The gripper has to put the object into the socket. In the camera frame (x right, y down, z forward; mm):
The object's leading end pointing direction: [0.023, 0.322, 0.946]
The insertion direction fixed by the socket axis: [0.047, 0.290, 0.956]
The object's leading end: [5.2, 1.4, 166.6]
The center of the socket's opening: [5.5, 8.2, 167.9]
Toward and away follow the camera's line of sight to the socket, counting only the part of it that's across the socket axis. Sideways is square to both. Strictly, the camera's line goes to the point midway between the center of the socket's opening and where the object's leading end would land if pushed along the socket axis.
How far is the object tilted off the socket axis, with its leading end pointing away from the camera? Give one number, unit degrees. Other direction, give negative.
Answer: -2
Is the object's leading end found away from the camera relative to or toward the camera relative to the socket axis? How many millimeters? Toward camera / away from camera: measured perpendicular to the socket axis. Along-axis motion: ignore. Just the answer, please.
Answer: away, 6.2 mm
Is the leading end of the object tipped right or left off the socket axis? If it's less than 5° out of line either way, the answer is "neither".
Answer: neither
